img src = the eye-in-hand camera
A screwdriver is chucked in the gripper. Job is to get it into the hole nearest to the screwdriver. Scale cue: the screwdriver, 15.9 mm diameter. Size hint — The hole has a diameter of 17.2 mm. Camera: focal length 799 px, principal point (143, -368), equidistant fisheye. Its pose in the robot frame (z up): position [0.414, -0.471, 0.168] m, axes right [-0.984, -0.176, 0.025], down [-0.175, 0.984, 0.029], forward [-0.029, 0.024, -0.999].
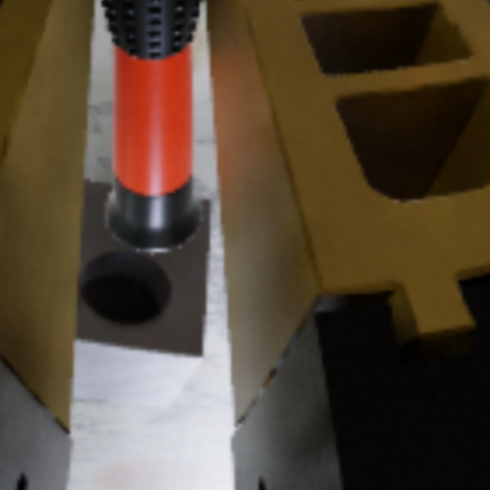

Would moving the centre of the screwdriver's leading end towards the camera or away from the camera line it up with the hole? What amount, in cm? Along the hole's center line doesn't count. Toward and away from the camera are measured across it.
towards, 0.09 cm

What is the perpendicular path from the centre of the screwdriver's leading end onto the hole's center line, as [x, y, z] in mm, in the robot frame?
[0.3, 0.2, 0.8]

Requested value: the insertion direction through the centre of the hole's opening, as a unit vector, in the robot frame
[0.00, 0.97, -0.24]

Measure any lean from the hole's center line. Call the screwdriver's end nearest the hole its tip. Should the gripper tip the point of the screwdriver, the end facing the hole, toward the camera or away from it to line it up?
Toward the camera

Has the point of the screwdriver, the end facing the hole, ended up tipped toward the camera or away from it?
Away from it

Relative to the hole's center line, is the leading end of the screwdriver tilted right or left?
right

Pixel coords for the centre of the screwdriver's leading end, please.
(153, 216)

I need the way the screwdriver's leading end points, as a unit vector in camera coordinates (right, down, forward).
[0.01, 0.95, 0.31]

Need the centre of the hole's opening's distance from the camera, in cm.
16.6 cm

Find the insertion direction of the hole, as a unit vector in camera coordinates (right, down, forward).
[-0.18, 0.95, 0.27]

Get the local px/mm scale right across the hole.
5.4

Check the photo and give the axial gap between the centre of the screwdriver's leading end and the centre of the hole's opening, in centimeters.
2.64 cm

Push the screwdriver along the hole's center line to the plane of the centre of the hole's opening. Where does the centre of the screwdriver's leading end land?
(127, 283)

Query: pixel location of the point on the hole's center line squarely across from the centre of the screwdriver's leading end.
(151, 220)
